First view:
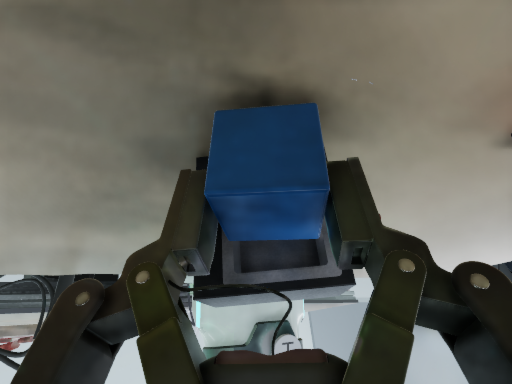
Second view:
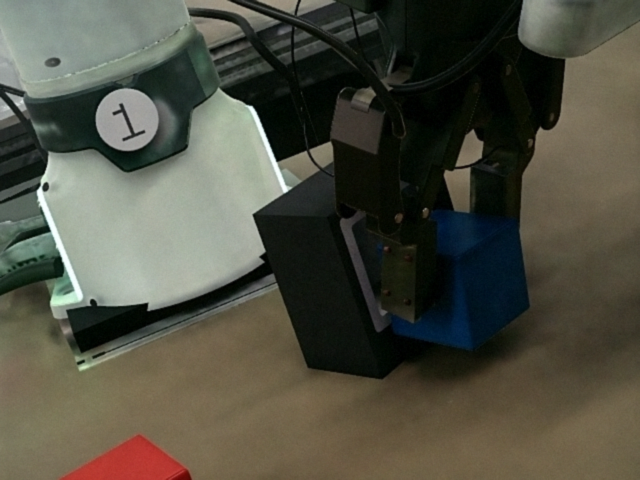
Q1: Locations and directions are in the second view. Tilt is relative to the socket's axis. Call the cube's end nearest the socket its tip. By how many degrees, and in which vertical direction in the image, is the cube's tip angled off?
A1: 4° up
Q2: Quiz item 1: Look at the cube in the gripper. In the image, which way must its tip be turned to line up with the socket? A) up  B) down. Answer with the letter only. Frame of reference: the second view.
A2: B
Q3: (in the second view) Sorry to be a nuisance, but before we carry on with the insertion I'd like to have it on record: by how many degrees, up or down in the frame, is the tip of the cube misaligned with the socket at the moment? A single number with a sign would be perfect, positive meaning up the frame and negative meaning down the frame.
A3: +4°
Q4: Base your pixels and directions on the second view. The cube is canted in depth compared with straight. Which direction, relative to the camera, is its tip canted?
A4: Toward the camera
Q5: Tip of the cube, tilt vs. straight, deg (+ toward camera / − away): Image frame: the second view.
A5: 3°
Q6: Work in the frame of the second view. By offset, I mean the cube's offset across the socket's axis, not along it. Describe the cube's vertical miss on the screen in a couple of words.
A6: Too far down
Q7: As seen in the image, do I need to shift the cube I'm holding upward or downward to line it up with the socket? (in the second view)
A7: upward
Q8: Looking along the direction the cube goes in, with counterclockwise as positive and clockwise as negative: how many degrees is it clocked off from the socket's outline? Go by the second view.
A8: -5°
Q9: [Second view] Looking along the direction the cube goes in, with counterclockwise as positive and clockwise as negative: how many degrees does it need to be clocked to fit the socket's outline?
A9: 5°
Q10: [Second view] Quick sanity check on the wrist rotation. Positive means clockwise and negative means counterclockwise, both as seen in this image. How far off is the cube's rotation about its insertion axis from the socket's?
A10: 5°
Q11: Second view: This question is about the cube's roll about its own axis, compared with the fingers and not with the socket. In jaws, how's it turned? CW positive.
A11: +2°
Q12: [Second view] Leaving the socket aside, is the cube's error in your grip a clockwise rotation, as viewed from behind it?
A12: Yes
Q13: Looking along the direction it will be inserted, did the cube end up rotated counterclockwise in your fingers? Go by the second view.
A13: No
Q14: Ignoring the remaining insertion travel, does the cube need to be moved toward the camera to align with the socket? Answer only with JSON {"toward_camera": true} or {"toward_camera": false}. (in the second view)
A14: {"toward_camera": true}
